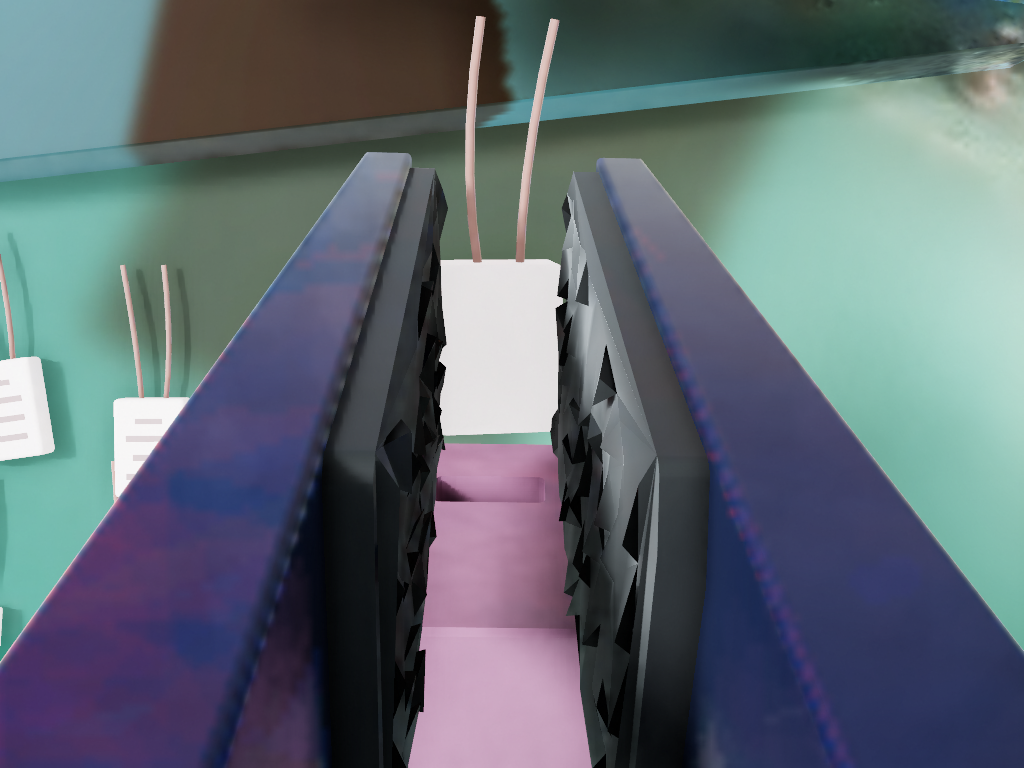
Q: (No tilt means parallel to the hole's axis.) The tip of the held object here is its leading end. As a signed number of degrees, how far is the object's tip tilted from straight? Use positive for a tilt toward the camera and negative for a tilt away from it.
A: +11°
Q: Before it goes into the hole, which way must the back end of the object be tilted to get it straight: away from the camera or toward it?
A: The back end must be tilted 11° toward the camera.
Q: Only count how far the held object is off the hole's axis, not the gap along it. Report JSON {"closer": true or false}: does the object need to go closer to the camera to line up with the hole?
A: {"closer": false}
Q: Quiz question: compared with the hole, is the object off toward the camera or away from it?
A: Toward it
